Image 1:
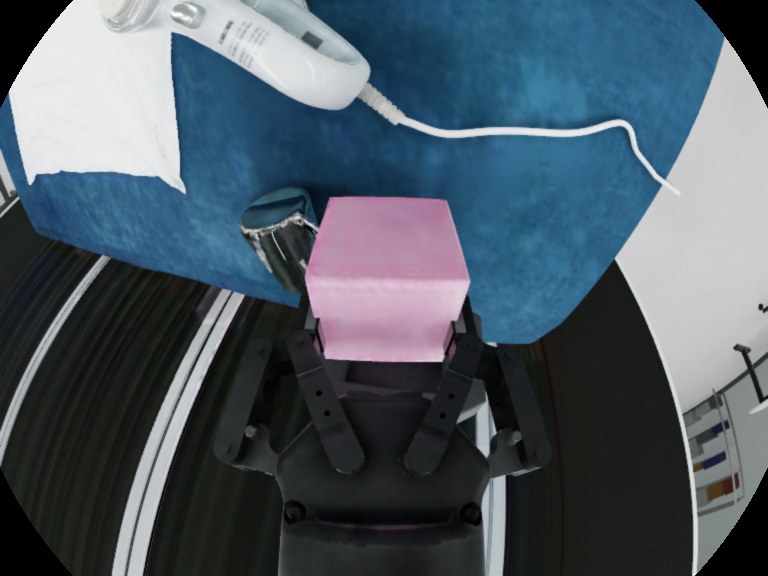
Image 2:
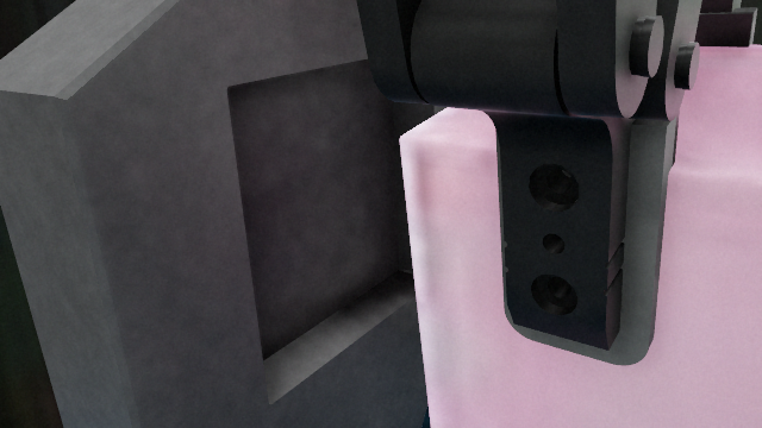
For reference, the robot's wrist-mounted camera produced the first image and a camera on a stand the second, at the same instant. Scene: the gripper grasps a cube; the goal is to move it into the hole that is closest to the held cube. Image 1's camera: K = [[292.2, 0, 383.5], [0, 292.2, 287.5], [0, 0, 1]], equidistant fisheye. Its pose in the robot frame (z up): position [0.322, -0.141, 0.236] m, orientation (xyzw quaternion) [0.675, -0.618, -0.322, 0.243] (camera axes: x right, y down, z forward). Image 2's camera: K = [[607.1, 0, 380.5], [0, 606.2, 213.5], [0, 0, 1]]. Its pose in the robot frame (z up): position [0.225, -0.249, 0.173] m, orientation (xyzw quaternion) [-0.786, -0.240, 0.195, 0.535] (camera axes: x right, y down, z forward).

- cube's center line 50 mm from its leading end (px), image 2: (747, 277)
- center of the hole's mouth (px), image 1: (398, 346)
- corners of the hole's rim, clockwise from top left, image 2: (225, 86), (433, 46), (437, 279), (269, 406)
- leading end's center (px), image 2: (496, 226)
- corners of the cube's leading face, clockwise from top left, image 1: (337, 278), (432, 280), (442, 362), (325, 359)
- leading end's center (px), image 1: (384, 316)
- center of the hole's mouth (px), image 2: (359, 208)
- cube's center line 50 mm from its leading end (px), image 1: (387, 258)
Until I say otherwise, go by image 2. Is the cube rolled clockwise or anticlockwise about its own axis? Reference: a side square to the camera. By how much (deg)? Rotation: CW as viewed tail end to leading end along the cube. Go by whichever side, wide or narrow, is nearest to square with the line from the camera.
anticlockwise, 31.2°
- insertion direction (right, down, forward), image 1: [-0.03, 0.68, 0.73]
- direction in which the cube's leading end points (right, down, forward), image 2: [-0.81, -0.18, 0.56]
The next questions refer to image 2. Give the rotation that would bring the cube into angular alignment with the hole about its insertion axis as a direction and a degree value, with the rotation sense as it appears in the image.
clockwise 7.2 deg
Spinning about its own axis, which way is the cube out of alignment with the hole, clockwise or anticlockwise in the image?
It's out anticlockwise.
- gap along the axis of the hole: 31 mm
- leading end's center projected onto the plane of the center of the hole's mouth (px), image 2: (387, 204)
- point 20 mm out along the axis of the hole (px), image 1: (400, 330)
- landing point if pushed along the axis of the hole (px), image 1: (383, 341)
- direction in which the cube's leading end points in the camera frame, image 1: [-0.03, 0.68, 0.73]
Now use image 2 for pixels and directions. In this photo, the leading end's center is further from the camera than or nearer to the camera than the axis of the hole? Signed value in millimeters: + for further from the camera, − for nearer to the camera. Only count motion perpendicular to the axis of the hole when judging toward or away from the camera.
12
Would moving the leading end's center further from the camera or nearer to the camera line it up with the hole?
nearer
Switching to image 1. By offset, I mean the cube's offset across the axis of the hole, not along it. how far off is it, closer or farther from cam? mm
farther, 3 mm
